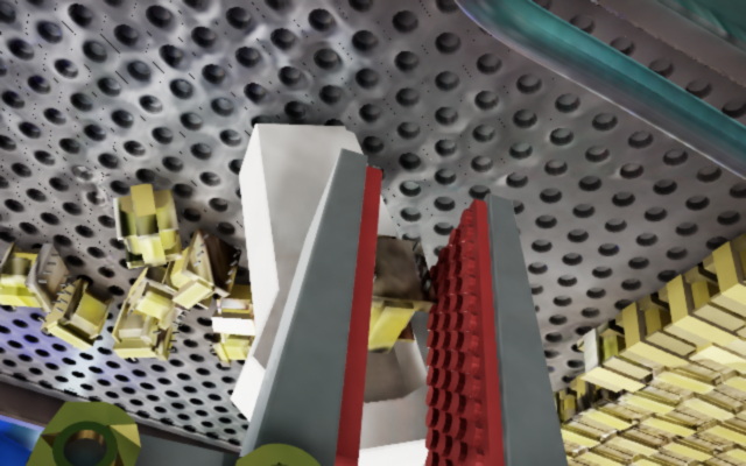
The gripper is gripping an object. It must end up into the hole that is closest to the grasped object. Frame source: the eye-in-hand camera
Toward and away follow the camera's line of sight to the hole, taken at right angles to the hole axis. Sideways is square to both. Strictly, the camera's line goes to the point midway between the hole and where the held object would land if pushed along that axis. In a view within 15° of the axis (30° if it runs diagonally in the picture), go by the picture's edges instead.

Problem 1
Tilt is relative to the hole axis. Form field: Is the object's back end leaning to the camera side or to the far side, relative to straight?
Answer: The back end leans 8° to the far side.

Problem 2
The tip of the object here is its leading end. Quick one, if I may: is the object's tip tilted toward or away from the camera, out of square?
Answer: Toward
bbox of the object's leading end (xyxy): [326, 279, 408, 353]

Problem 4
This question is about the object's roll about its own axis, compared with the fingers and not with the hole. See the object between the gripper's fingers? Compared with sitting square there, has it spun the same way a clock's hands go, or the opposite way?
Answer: It has spun the opposite way to a clock's hands, by 13°.

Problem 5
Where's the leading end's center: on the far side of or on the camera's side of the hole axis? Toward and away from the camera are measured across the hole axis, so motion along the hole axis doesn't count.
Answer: far side

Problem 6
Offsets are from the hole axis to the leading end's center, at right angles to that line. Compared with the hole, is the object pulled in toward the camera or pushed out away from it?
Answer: Pushed out
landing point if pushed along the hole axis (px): (361,324)
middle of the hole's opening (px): (368,344)
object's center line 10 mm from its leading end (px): (385,281)
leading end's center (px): (367,315)
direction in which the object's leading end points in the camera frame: [-0.33, 0.69, 0.65]

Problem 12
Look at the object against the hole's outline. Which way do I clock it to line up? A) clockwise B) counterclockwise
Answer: B
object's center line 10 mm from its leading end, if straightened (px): (385,288)
